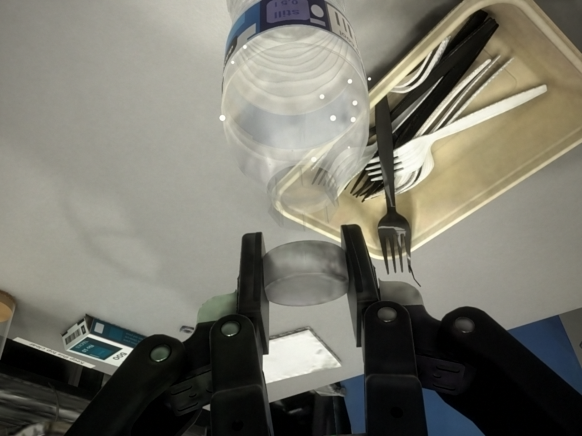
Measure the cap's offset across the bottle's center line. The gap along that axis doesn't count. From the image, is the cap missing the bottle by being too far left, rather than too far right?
Yes
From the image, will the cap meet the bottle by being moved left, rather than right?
No
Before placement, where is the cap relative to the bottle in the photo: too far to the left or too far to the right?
It's too far to the left.
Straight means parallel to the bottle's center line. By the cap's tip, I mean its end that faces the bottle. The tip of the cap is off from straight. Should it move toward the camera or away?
away
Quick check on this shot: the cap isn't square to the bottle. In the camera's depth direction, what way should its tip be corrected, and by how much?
Away from the camera, 10°
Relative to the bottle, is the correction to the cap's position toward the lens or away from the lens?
Toward the lens
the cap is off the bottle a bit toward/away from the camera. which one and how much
away, 12.4 mm
